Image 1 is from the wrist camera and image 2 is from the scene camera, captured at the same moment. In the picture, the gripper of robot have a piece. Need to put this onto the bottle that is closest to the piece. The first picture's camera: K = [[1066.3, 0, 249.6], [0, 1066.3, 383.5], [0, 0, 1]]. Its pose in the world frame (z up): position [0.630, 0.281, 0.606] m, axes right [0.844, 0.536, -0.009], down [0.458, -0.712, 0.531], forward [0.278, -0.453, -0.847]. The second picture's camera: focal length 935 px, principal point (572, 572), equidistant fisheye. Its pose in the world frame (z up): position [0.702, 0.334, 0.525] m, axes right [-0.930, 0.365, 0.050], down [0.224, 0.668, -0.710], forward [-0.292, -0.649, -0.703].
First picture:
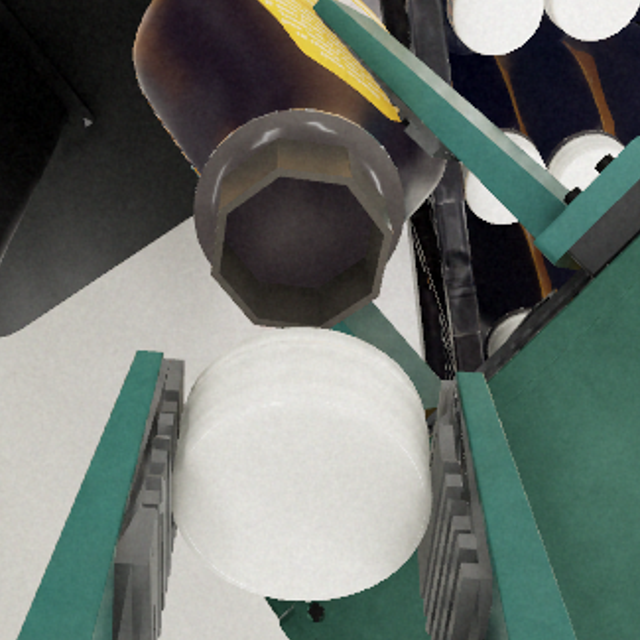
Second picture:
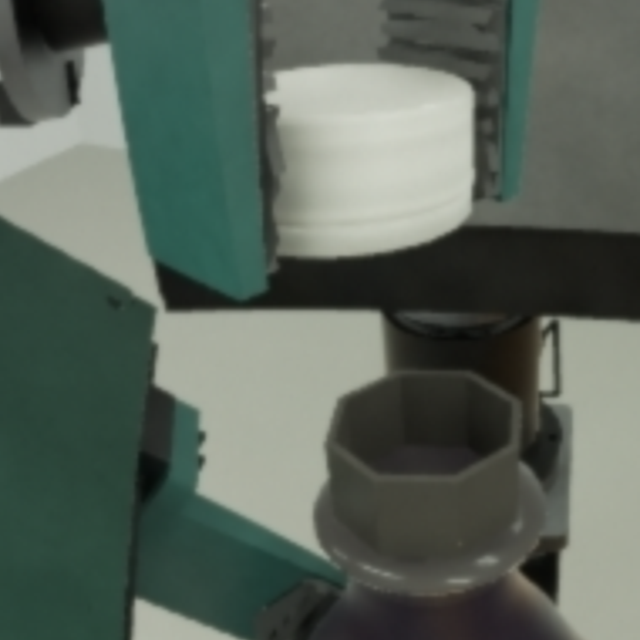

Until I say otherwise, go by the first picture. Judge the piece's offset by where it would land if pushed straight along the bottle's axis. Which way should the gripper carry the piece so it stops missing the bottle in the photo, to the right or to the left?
It should carry it to the right.
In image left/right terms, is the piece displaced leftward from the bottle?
Yes
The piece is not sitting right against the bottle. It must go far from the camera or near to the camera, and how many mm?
Near to the camera, by 15 mm.
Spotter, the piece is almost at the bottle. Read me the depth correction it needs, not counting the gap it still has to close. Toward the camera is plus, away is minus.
+15 mm
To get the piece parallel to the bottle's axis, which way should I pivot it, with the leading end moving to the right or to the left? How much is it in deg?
4 degrees left
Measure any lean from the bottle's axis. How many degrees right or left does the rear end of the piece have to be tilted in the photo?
4° right.
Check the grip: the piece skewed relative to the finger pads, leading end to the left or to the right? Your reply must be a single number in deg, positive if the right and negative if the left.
1
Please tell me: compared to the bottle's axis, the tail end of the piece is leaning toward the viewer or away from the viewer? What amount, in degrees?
1 degree away
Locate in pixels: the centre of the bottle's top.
(299, 255)
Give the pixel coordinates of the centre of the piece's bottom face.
(303, 430)
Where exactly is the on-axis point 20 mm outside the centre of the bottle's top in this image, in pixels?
(303, 310)
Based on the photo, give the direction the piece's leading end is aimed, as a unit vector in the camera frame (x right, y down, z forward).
[0.07, -0.54, 0.84]
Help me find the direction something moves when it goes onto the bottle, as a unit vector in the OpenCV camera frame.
[0.01, -0.53, 0.85]
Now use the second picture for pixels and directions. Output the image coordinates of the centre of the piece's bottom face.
(343, 210)
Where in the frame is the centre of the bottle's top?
(425, 419)
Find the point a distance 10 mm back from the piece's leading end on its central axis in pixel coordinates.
(341, 145)
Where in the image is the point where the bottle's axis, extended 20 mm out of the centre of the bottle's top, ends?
(419, 305)
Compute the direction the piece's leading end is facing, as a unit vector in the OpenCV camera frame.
[-0.08, 0.75, 0.66]
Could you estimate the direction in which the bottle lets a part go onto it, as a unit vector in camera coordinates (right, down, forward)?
[-0.05, 0.71, 0.70]
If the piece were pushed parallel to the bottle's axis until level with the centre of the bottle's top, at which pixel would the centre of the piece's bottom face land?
(359, 387)
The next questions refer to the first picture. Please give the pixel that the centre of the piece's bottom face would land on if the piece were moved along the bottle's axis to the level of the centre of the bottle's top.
(297, 330)
